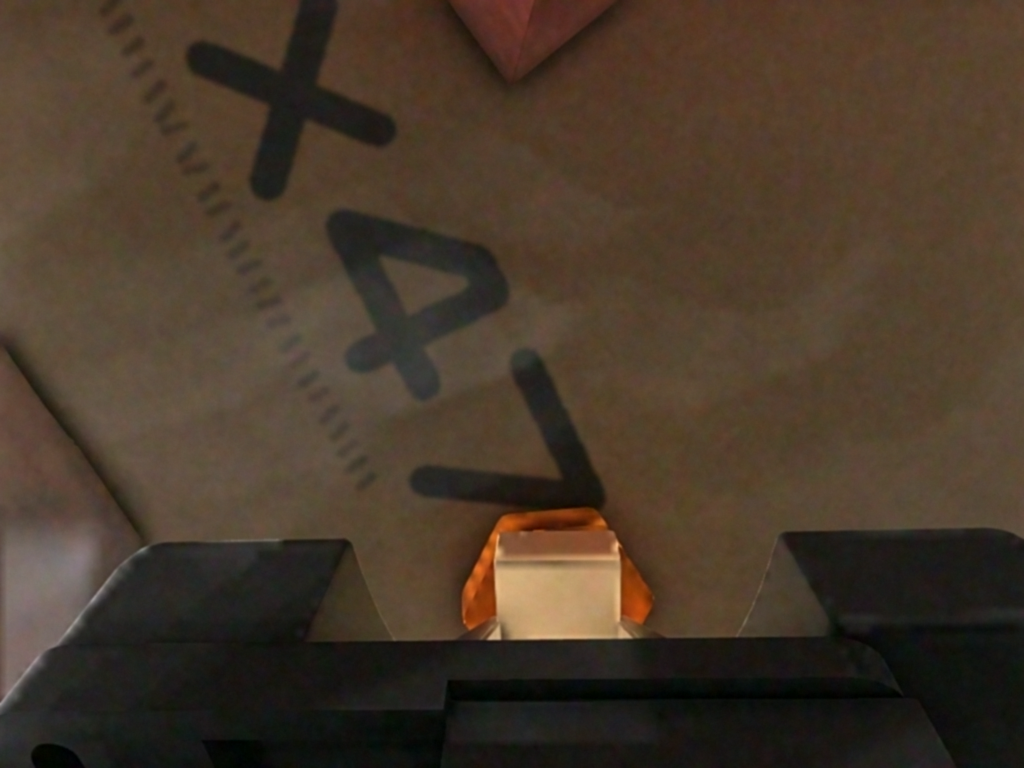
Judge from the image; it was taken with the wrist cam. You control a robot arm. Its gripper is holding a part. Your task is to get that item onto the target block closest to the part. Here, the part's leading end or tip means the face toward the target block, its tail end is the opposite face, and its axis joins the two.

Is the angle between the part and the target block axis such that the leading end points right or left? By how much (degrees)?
10 degrees right
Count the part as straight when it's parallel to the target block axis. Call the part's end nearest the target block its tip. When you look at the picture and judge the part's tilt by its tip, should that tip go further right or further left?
The tip should go further left.
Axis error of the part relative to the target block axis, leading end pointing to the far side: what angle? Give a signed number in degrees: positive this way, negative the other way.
-3
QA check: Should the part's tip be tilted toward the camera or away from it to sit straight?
The tip should be tilted 3° away from the camera.
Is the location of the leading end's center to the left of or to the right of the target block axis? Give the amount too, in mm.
2.2 mm left
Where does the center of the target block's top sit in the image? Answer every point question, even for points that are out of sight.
[560, 610]
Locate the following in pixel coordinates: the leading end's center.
[558, 632]
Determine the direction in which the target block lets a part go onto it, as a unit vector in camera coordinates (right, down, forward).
[-0.10, -0.14, 0.99]
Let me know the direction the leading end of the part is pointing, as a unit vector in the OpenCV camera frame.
[0.05, -0.23, 0.97]
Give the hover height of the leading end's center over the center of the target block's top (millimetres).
11.2
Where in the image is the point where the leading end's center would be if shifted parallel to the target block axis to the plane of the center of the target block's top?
[551, 610]
